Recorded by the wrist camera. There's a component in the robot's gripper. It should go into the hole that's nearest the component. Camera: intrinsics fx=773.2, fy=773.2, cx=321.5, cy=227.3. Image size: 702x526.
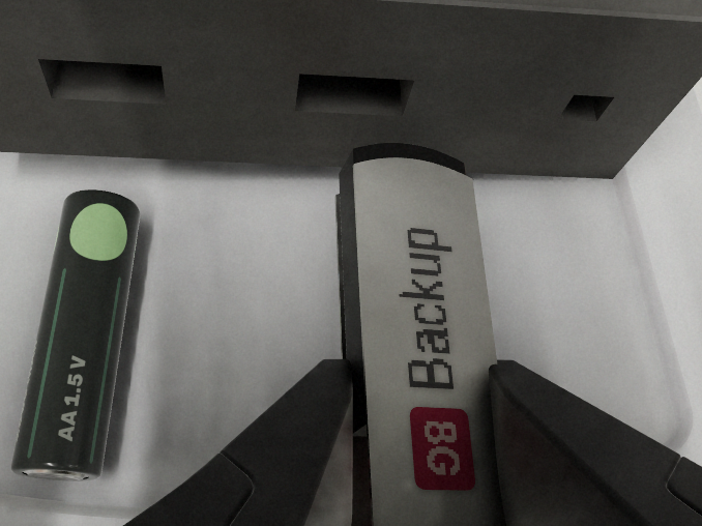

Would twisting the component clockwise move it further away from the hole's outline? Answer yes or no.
Yes
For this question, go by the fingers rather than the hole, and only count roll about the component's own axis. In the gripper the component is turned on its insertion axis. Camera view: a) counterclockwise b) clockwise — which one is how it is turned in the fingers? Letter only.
b
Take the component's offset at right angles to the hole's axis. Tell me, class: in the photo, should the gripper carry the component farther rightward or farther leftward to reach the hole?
It should carry it farther leftward.
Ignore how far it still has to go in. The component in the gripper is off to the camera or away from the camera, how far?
To the camera, 6 mm.
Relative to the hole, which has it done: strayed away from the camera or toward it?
toward
